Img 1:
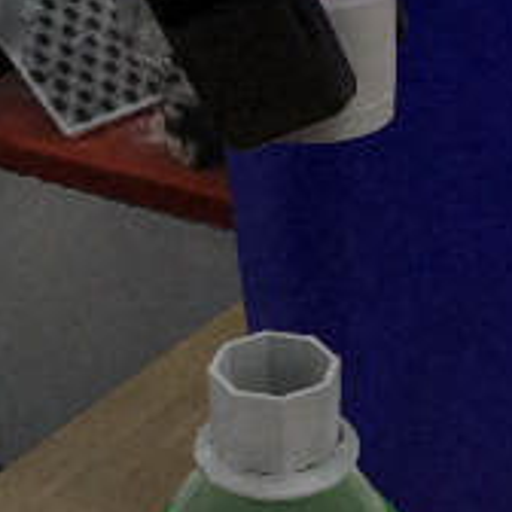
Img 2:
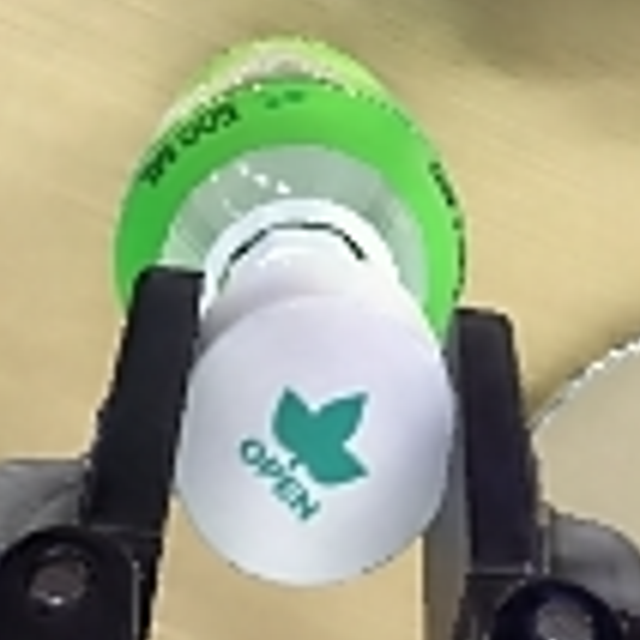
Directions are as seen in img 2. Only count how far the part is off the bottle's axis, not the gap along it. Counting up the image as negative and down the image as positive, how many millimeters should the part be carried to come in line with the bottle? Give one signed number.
+5.7 mm
